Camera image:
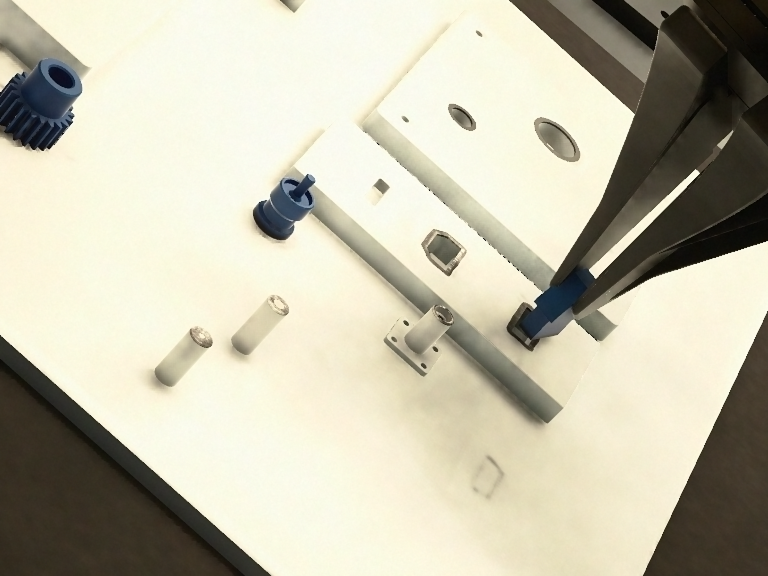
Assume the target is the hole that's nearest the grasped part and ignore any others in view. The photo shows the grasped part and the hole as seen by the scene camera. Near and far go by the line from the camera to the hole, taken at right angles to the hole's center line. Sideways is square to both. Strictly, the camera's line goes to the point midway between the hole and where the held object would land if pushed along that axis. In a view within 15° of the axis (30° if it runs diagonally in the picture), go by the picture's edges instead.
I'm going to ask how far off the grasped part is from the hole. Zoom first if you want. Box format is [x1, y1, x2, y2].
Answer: [490, 240, 640, 390]
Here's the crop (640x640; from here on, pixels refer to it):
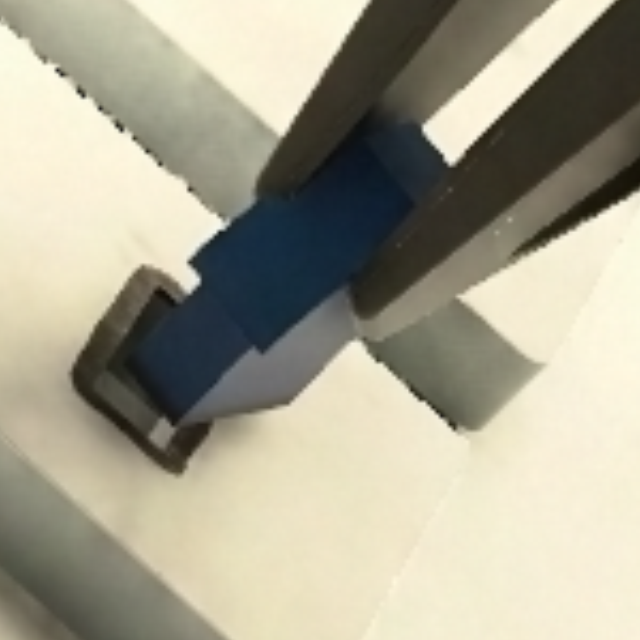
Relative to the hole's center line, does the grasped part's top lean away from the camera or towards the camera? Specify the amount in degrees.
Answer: 4.1° away
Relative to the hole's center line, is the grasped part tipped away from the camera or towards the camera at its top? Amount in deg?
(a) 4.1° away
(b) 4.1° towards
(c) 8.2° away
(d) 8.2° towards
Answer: a
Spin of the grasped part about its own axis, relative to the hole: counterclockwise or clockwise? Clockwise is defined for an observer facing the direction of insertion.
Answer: clockwise
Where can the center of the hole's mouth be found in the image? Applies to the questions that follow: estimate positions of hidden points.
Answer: (160, 367)
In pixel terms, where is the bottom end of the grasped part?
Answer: (205, 384)
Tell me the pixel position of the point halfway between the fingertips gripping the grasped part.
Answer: (315, 271)
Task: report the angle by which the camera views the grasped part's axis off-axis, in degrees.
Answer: 65.3
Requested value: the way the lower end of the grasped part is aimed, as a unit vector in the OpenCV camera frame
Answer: [-0.61, 0.66, 0.44]
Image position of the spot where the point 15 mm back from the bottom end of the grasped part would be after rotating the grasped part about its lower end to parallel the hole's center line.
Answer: (327, 261)
